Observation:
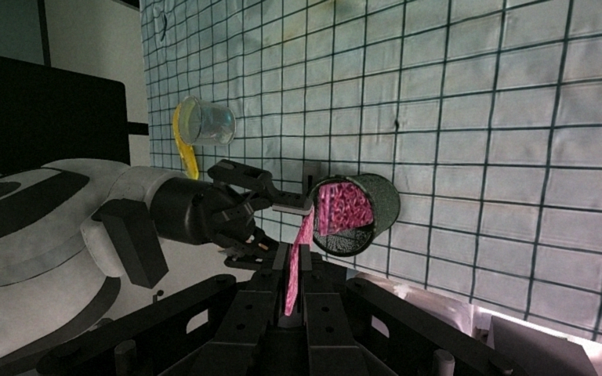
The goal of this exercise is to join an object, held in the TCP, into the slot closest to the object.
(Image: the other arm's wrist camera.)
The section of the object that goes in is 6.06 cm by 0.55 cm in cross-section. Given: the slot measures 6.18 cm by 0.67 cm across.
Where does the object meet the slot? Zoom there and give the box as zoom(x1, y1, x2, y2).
zoom(240, 120, 420, 300)
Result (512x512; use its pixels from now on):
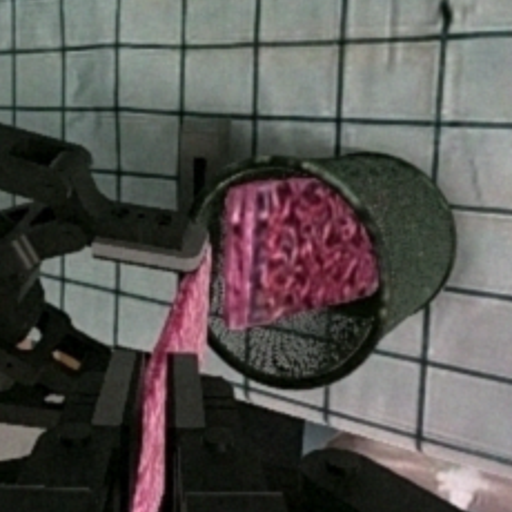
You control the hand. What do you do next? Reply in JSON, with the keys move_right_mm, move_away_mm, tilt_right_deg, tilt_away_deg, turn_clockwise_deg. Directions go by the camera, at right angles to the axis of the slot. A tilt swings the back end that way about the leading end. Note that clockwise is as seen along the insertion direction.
{"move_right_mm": -3.1, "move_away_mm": -11.8, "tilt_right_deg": 12, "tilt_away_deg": -15, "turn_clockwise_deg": -3}
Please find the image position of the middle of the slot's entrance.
(198, 218)
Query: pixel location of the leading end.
(202, 302)
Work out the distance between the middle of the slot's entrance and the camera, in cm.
34.5 cm
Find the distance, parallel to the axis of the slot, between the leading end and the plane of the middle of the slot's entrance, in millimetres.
Unclear at this size: probably 66 to 102 mm. A closer look would help.
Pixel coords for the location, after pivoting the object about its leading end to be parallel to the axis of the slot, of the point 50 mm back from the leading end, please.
(201, 365)
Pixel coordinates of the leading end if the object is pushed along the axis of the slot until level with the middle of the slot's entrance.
(203, 241)
